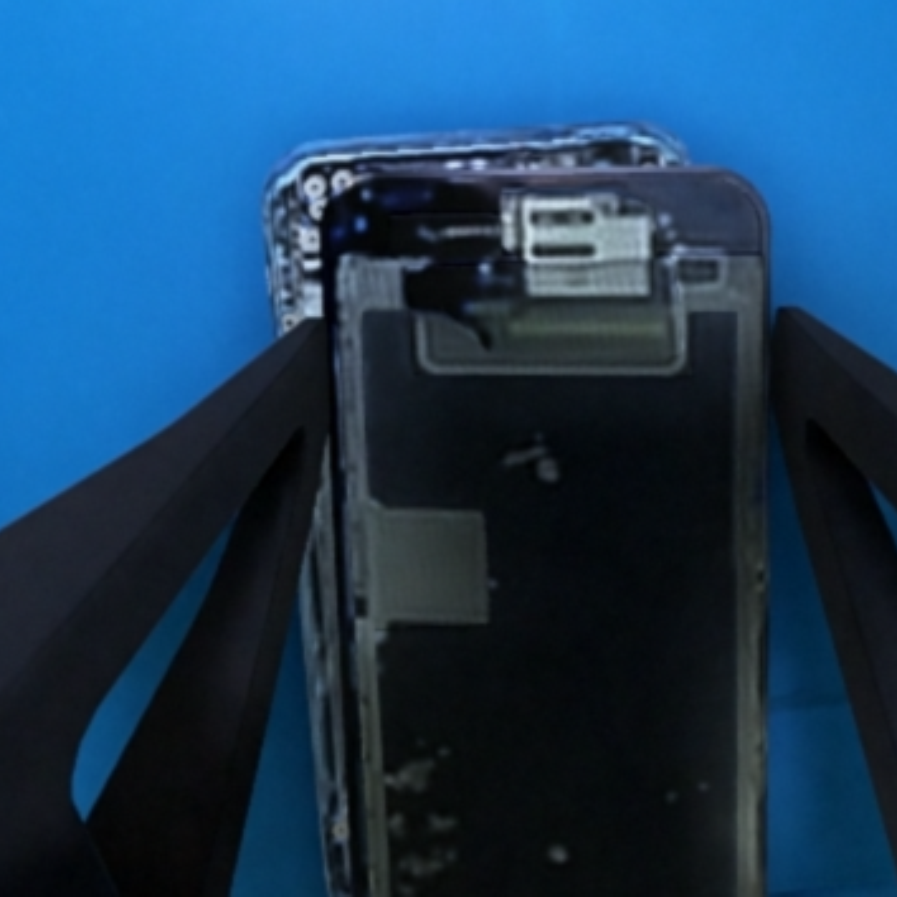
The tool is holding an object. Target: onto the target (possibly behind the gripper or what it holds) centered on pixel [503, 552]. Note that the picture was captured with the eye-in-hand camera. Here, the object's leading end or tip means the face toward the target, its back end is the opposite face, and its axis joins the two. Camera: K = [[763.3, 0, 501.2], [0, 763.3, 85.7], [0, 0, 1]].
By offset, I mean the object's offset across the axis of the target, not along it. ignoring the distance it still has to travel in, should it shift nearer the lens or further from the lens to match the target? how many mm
nearer the lens, 4 mm
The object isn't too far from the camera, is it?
Yes, it is.
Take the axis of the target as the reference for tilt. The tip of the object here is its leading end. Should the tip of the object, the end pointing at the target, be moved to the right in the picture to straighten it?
No
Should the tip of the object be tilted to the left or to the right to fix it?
The tip should be tilted to the left.
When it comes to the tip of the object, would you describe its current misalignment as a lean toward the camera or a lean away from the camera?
Away
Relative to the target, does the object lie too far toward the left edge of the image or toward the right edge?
It lies too far toward the right edge.
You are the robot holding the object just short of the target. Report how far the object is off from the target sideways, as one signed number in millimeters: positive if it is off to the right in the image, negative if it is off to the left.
+6 mm
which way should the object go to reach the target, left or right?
left
